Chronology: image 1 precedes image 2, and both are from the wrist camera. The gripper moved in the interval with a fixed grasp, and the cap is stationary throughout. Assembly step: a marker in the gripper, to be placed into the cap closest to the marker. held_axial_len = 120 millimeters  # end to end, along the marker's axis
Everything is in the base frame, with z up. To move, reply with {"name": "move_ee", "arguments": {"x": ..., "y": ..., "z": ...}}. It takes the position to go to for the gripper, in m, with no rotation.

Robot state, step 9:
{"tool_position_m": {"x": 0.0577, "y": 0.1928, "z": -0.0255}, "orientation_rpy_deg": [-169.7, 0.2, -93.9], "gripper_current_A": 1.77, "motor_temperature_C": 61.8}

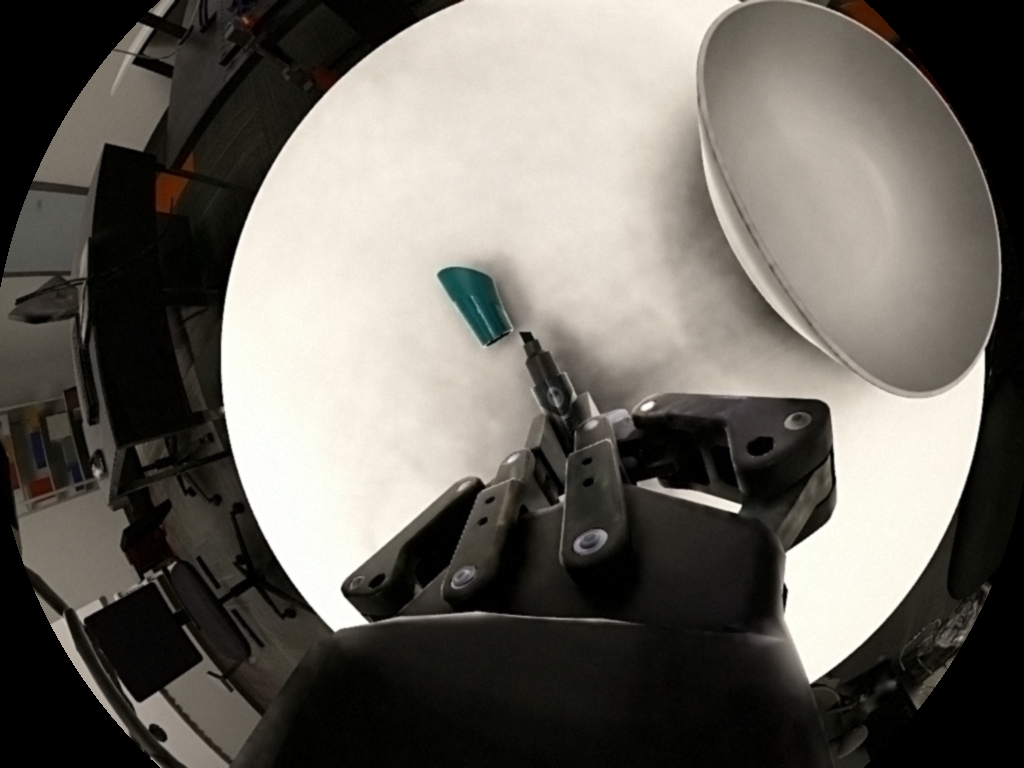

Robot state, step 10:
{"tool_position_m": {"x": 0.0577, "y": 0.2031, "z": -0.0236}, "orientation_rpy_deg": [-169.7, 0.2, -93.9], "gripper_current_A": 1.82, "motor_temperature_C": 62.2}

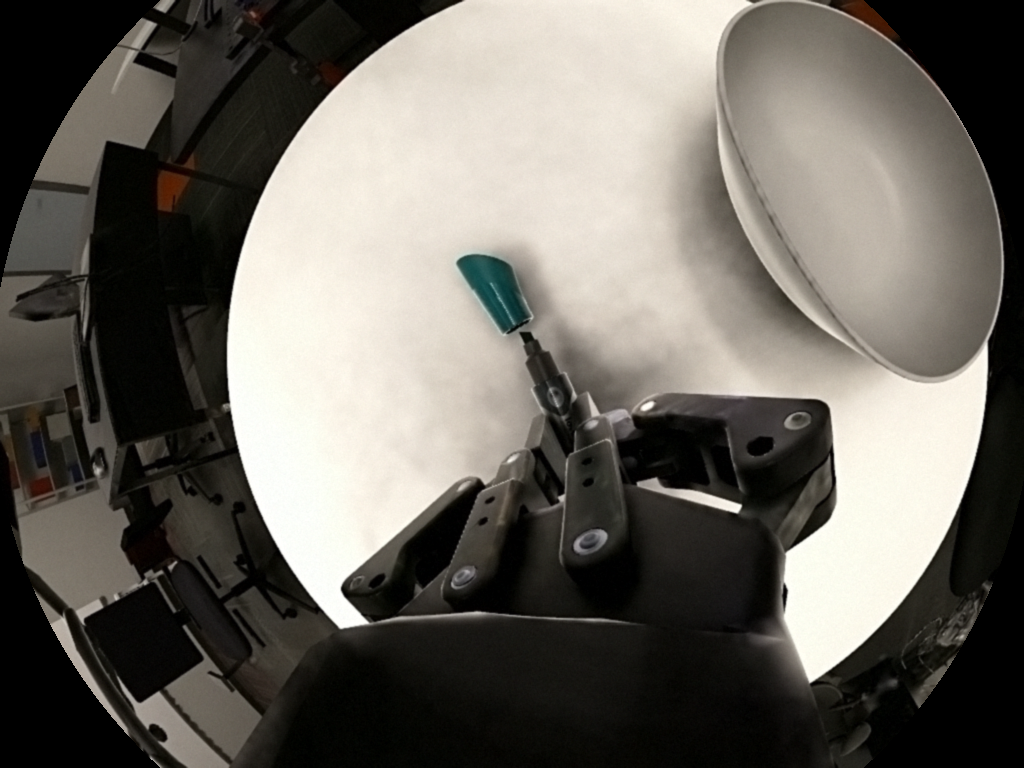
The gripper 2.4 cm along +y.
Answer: {"name": "move_ee", "arguments": {"x": 0.0577, "y": 0.2271, "z": -0.0236}}
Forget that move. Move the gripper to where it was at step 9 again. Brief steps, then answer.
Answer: Now at {"x": 0.0577, "y": 0.2031, "z": -0.0236}
Move by {"x": 0.0000, "y": -0.0103, "z": -0.0019}
x: 0.0577 + 0.0000 = 0.0577
y: 0.2031 - 0.0103 = 0.1928
z: -0.0236 - 0.0019 = -0.0255
Answer: {"name": "move_ee", "arguments": {"x": 0.0577, "y": 0.1928, "z": -0.0255}}
